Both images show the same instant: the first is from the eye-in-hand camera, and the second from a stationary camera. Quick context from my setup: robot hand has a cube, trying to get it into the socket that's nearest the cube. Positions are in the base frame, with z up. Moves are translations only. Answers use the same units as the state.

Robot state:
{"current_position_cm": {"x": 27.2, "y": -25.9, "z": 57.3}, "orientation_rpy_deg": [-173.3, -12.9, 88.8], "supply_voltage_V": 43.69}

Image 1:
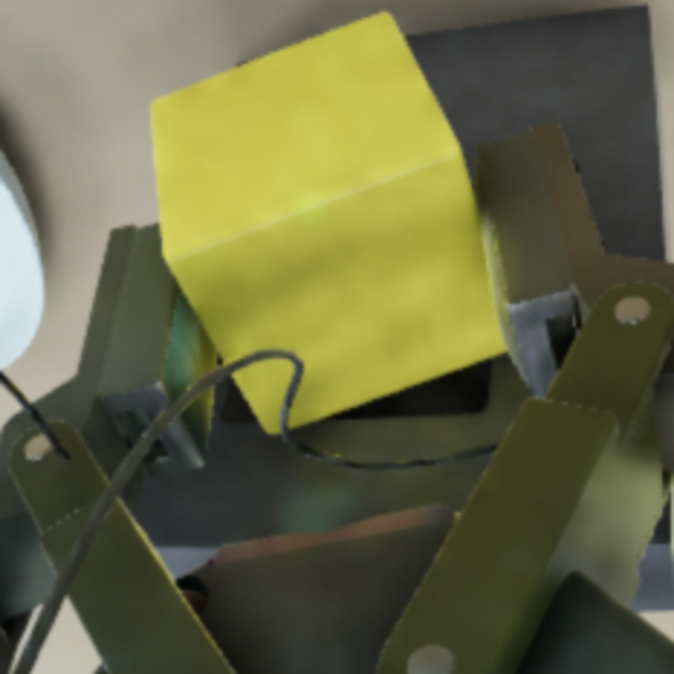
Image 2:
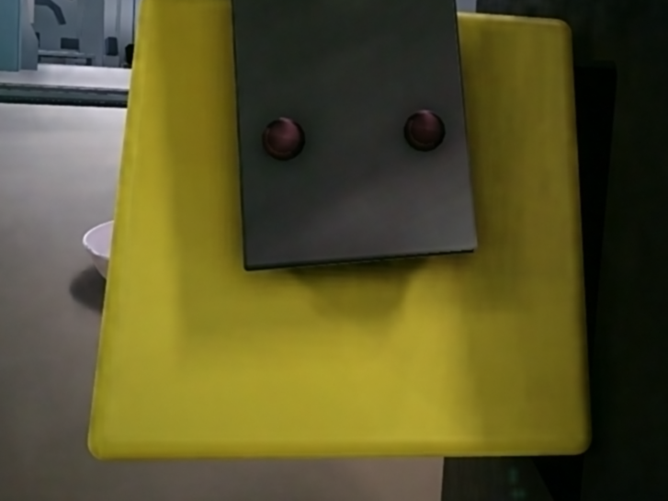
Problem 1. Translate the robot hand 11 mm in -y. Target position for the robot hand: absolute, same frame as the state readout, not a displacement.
{"x": 27.2, "y": -27.0, "z": 57.3}
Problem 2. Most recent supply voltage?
43.69 V
